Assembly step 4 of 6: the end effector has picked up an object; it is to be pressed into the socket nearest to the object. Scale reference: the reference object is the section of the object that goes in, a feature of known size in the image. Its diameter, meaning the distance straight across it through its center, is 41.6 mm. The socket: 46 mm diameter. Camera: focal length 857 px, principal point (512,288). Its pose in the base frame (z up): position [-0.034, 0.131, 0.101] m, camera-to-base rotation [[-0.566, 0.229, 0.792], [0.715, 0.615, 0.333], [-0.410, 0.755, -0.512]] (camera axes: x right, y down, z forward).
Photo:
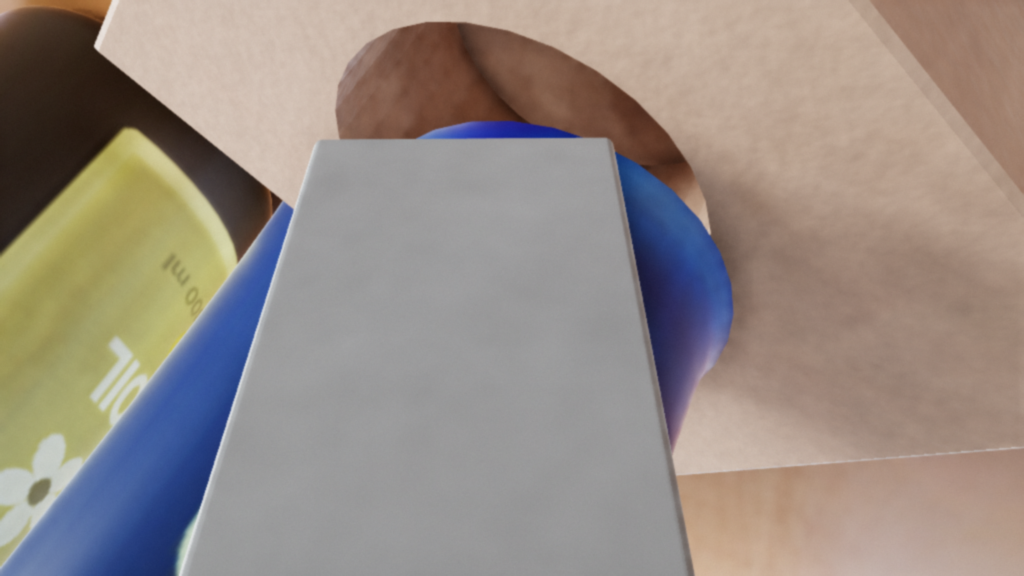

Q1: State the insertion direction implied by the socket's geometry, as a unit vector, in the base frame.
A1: [0.00, 0.00, -1.00]

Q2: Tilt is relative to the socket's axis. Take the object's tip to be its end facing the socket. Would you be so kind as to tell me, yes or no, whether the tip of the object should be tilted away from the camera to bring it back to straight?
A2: No

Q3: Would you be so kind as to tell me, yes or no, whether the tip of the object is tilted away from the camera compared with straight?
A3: Yes

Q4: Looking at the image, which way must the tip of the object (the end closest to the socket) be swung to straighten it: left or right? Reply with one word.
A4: right

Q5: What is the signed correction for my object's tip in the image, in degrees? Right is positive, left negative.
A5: 2°

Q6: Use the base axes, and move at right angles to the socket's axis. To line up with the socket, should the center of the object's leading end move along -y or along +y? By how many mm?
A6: -y, 6 mm

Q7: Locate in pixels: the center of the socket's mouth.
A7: (512,194)

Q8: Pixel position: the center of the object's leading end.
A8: (536,286)

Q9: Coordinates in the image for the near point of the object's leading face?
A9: (617,151)

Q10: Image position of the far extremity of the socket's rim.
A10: (468,284)

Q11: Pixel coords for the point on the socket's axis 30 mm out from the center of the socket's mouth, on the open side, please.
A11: (385,410)

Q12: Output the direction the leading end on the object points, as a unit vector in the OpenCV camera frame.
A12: [0.32, -0.67, 0.67]

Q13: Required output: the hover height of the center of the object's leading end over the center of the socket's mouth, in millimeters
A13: 10 mm

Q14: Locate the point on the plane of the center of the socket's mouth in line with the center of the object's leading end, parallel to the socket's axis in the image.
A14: (570,221)

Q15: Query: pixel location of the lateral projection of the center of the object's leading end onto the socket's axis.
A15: (475,257)

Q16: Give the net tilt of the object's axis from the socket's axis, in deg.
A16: 11°
